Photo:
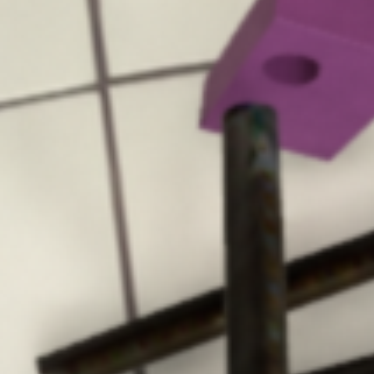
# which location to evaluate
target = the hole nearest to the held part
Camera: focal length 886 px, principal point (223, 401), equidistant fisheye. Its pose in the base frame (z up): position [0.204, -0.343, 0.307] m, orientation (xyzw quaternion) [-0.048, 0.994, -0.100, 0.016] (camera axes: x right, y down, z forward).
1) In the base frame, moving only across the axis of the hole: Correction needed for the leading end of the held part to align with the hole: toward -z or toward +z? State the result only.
+z
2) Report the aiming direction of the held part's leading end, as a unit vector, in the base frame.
[0.11, -0.99, -0.08]
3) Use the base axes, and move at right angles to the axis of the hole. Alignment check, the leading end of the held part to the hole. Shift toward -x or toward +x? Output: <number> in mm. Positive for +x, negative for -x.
-12
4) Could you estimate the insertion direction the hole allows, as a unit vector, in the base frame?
[0.00, -1.00, 0.00]
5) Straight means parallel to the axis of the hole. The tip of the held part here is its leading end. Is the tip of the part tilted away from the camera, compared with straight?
Yes
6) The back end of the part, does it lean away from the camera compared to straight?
No
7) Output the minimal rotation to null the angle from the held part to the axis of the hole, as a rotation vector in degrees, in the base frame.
[-5, 0, -7]
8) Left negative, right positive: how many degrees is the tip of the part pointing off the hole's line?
-6°
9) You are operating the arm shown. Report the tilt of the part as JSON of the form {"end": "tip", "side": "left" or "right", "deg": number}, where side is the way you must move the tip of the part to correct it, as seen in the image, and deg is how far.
{"end": "tip", "side": "right", "deg": 6}
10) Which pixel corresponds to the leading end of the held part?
(250, 118)
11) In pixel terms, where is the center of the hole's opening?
(292, 70)
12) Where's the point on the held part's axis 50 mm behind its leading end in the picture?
(255, 258)
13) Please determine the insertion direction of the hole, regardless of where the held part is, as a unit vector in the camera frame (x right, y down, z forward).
[0.10, -0.98, 0.20]
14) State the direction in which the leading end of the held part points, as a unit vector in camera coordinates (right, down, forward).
[-0.01, -0.96, 0.28]
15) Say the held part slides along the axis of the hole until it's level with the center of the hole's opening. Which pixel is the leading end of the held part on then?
(255, 74)
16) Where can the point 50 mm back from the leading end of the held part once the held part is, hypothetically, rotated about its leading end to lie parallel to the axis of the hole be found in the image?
(236, 263)
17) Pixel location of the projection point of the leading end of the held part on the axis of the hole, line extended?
(288, 114)
